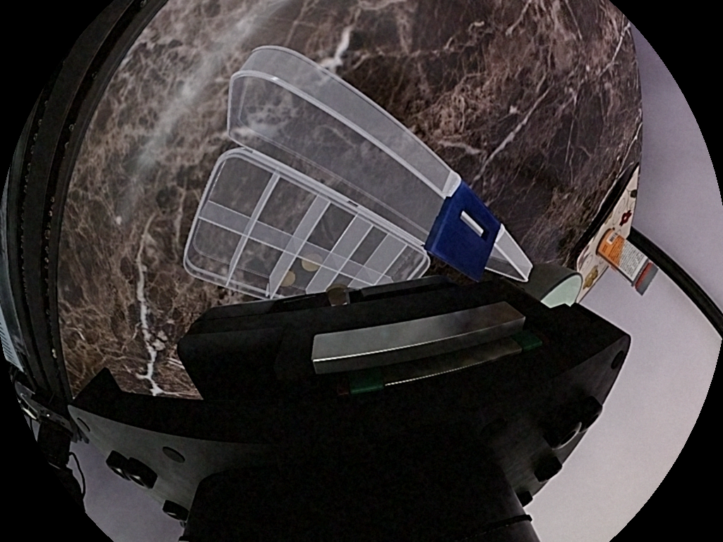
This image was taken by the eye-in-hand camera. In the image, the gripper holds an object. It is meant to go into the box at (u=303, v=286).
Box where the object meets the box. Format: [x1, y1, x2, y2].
[240, 180, 420, 360]
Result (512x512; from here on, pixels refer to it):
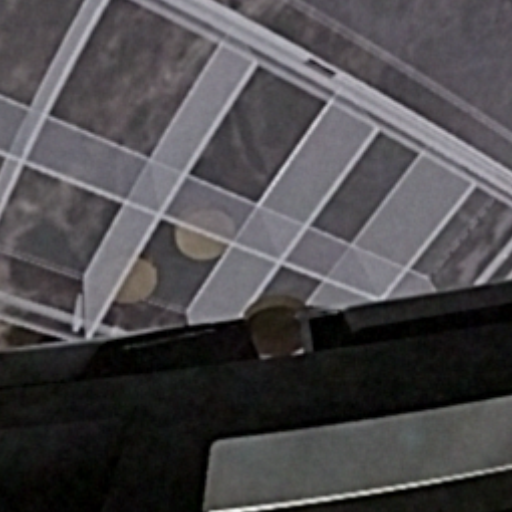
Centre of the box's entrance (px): [181, 303]
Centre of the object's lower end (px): [276, 314]
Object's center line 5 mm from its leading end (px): [278, 335]
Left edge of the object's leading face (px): [241, 319]
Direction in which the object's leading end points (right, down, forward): [-0.14, -0.63, 0.77]
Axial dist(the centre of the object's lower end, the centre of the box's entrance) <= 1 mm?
No
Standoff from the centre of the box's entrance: 12.2 mm
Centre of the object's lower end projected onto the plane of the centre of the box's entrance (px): [260, 271]
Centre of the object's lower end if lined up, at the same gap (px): [191, 348]
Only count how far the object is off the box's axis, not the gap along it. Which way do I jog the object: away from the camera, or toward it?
away
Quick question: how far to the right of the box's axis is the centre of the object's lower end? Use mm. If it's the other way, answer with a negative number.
15.7
